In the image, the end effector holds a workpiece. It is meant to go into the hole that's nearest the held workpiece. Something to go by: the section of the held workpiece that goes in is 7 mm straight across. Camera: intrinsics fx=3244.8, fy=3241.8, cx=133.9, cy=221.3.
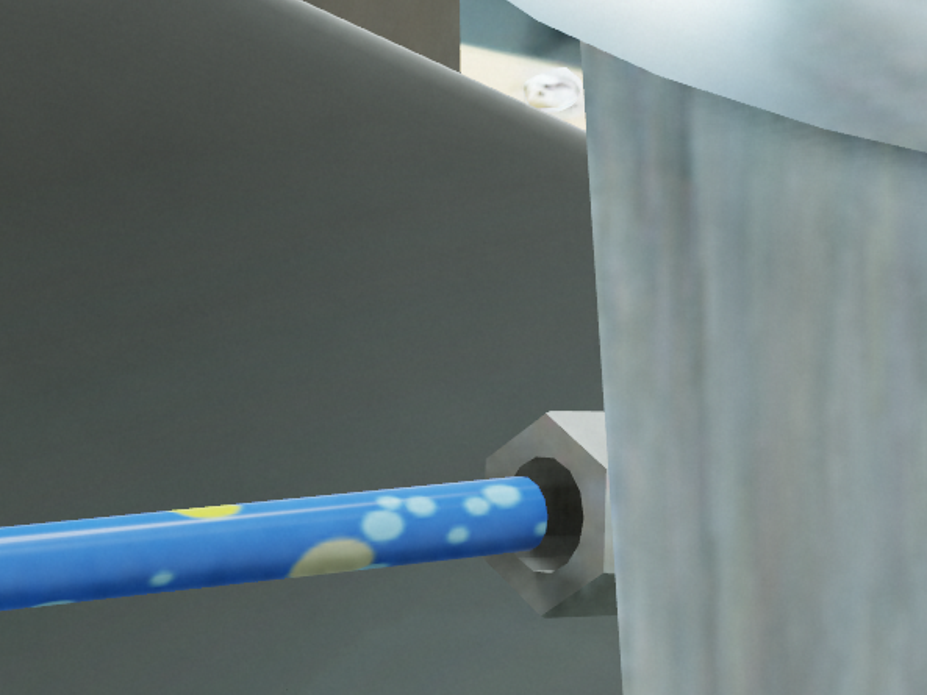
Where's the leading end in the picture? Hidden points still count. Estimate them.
[525, 513]

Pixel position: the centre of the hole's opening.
[543, 514]

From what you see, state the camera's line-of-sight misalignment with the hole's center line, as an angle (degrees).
47°

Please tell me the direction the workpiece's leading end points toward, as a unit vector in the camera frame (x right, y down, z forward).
[0.85, -0.04, 0.52]

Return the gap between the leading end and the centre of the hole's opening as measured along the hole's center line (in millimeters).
2.1 mm

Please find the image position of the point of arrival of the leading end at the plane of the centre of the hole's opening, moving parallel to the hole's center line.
[542, 513]

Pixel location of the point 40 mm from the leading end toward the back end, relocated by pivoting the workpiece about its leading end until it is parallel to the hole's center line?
[181, 518]

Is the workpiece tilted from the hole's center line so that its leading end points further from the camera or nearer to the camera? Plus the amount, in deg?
Nearer, 5°

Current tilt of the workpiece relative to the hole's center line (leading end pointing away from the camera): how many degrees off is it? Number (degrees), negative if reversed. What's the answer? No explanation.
-5

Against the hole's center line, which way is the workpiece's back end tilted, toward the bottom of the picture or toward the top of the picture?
Down

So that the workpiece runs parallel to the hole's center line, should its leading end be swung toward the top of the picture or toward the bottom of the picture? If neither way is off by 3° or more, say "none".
Down
